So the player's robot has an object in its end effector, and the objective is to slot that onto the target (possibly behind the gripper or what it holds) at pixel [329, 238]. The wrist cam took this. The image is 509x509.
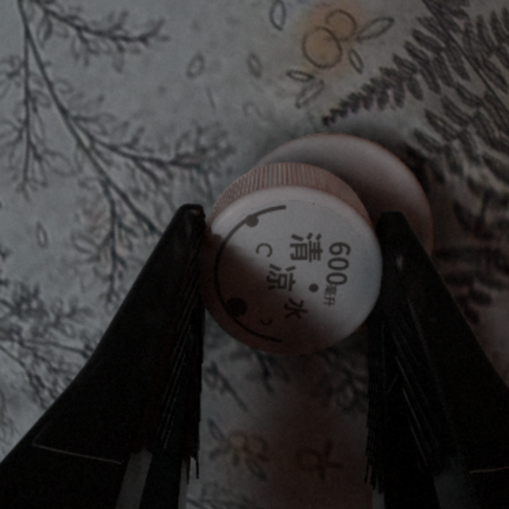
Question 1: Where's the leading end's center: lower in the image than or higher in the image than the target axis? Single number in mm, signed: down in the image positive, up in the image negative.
0.3
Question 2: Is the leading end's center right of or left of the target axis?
Left
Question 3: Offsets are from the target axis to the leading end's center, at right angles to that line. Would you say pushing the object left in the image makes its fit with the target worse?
Yes
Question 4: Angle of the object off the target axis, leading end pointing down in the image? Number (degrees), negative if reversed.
-10
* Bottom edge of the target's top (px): [329, 337]
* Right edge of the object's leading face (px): [371, 240]
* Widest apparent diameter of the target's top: 209 px
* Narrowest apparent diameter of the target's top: 202 px
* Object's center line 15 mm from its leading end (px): [290, 276]
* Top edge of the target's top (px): [329, 132]
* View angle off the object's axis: 20°
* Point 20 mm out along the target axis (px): [331, 259]
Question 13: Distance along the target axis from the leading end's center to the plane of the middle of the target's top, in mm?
Unclear when looking along the axis: roughly 0 to 8 mm. A side view would settle it.
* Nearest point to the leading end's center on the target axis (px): [330, 241]
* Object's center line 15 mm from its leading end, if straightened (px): [281, 260]
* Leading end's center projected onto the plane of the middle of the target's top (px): [290, 240]
